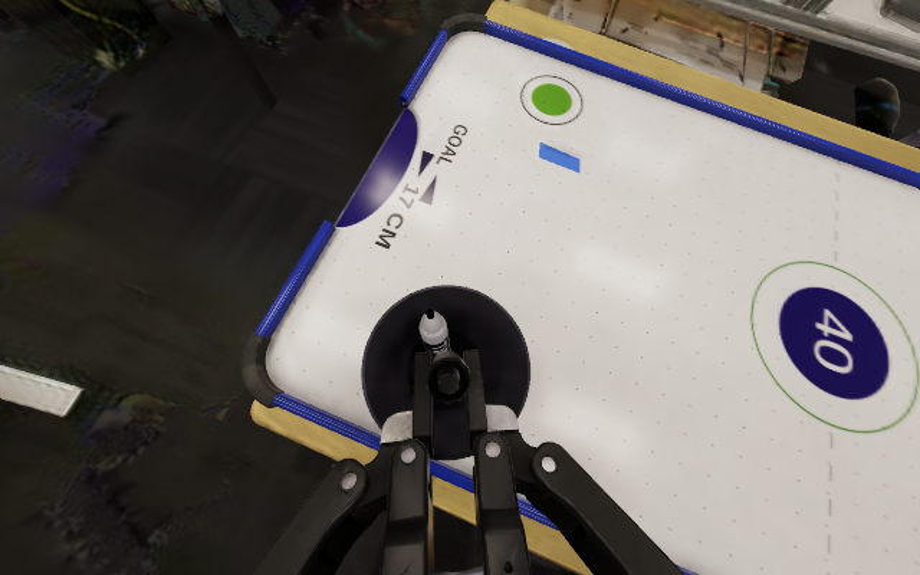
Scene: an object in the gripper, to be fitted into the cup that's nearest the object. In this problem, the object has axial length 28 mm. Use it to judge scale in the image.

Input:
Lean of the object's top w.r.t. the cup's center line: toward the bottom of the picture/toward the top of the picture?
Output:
down

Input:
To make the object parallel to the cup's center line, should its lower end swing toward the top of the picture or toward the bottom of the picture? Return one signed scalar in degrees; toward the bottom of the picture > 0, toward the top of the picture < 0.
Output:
15

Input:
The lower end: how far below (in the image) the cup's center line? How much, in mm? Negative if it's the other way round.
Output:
0.8

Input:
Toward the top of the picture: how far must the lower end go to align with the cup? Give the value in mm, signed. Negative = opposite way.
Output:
0.8

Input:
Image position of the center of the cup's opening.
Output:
(447,365)

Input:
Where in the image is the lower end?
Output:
(447,366)

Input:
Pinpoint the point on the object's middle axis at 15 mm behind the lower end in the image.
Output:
(448,375)

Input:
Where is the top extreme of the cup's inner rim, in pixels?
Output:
(448,287)

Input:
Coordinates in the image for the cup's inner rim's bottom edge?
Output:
(446,456)

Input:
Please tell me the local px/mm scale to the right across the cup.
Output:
1.9

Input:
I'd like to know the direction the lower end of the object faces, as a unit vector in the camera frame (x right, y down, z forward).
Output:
[-0.06, 0.03, 1.00]

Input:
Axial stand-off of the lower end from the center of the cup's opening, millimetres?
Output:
Unclear when looking along the axis: roughly 1 to 18 mm. A look from the side would help.

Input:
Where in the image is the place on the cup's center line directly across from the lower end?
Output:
(447,365)

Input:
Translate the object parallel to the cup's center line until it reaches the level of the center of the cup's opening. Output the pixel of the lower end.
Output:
(447,367)

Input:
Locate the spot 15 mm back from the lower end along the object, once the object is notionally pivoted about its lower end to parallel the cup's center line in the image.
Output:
(448,366)
